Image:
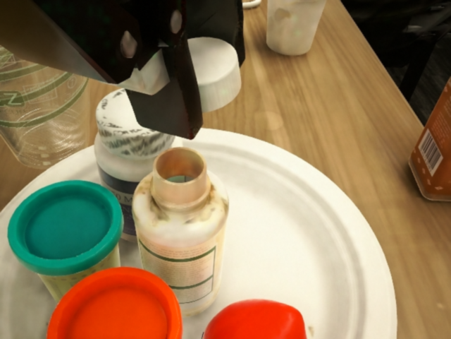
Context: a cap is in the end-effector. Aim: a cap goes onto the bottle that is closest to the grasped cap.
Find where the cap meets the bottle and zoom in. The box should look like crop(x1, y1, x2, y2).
crop(110, 0, 290, 180)
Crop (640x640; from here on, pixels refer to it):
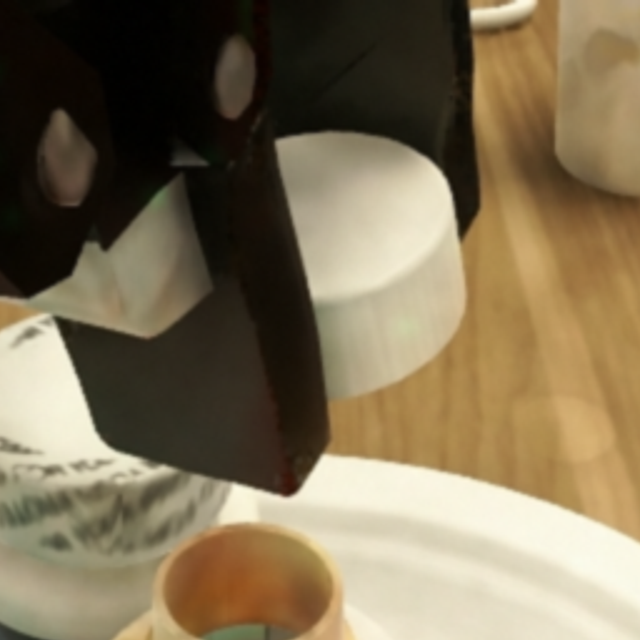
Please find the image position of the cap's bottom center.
(326,309)
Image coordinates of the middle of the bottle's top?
(248,585)
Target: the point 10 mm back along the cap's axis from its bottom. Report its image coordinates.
(310,223)
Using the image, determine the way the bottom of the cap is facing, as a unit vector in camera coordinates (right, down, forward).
[0.11, 0.64, 0.76]
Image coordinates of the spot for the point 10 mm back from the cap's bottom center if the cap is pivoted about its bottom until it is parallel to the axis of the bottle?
(329,218)
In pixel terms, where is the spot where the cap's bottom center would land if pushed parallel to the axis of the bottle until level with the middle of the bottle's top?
(320,572)
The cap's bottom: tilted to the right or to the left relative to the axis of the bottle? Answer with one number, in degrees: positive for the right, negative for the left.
10
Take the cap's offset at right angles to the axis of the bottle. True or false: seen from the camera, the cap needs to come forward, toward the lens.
True
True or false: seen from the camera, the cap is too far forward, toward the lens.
False
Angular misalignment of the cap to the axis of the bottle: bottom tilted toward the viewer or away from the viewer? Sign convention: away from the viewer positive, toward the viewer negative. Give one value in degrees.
4
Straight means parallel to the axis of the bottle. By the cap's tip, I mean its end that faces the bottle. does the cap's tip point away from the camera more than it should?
yes
